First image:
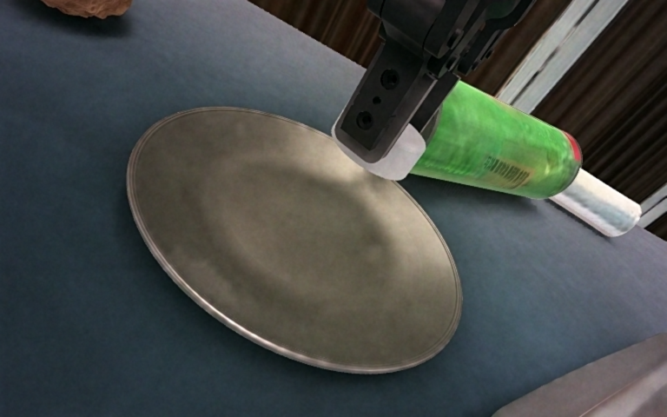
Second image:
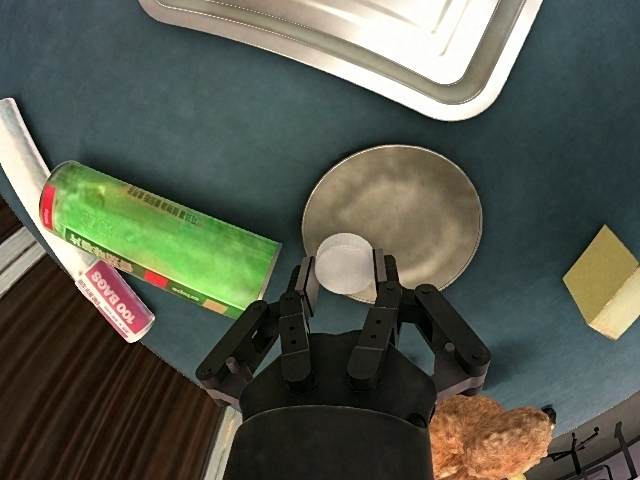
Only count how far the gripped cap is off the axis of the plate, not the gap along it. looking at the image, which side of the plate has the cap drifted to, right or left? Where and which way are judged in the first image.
right
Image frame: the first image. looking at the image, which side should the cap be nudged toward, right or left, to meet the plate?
left
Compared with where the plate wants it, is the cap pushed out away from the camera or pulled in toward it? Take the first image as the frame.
Pushed out
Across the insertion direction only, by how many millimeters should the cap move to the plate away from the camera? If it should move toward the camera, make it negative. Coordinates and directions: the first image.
-35.1 mm
